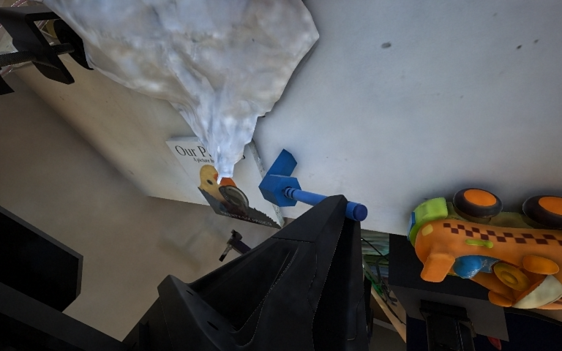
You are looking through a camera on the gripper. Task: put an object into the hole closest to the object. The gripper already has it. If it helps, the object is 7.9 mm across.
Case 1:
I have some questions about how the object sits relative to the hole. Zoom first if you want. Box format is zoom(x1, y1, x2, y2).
zoom(250, 140, 350, 240)
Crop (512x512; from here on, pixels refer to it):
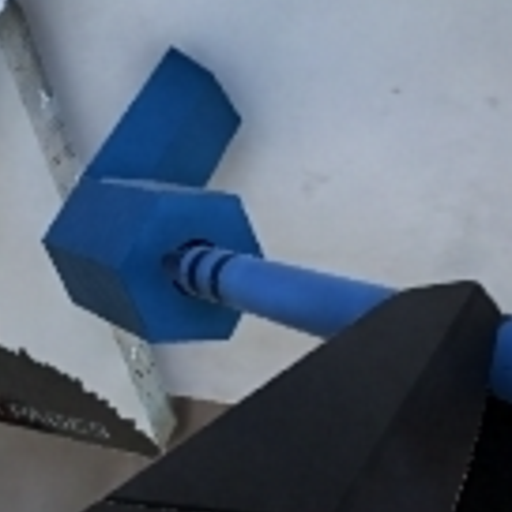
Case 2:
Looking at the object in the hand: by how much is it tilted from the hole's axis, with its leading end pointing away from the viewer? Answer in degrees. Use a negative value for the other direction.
3.5
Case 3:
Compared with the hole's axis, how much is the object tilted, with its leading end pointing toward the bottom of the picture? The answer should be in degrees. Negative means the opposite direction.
0.9
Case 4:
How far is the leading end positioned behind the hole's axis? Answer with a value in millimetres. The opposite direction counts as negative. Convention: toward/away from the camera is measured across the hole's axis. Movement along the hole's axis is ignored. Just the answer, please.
-5.8
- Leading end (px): (169, 261)
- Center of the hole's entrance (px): (196, 268)
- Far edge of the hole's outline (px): (221, 276)
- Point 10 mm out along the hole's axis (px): (226, 277)
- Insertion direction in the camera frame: [-0.44, -0.07, 0.89]
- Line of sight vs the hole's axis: 29.9°
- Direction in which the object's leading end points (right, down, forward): [-0.39, -0.04, 0.92]
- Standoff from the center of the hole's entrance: 0.8 mm
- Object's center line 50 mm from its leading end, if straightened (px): (357, 322)
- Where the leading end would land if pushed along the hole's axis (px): (167, 261)
